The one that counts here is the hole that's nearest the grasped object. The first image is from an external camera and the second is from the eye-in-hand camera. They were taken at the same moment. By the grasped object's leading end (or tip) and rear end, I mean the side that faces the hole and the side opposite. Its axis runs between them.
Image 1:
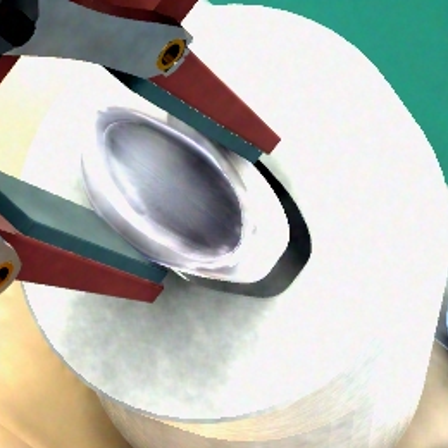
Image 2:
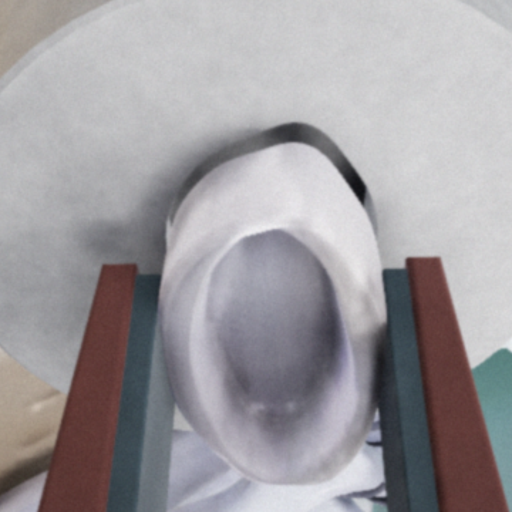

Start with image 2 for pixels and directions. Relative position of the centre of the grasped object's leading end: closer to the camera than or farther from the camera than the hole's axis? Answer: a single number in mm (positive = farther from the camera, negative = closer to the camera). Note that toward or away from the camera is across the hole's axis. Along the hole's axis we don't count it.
-2.0
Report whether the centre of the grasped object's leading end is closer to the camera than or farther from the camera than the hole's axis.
Closer
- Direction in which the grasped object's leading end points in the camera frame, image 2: [-0.01, -0.75, 0.66]
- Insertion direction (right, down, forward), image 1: [0.32, 0.20, 0.93]
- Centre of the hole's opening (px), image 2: (273, 263)
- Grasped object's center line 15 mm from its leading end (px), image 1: (162, 181)
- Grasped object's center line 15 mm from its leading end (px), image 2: (274, 369)
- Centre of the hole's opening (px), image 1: (209, 208)
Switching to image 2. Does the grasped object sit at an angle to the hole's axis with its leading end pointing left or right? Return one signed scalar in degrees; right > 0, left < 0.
+5
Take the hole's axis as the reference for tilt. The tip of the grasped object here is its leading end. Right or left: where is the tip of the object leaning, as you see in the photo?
right
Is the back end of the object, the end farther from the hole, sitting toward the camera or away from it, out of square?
Toward the camera
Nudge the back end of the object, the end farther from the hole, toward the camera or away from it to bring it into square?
Away from it
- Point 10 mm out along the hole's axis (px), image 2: (279, 316)
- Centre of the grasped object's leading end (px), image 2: (274, 283)
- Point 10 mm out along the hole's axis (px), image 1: (193, 196)
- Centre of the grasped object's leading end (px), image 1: (192, 197)
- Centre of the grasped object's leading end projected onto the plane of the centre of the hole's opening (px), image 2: (271, 253)
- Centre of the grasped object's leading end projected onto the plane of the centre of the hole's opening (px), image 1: (201, 204)
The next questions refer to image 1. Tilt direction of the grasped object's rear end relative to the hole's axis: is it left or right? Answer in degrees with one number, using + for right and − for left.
-5
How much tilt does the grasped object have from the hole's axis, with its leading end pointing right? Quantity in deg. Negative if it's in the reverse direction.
+5
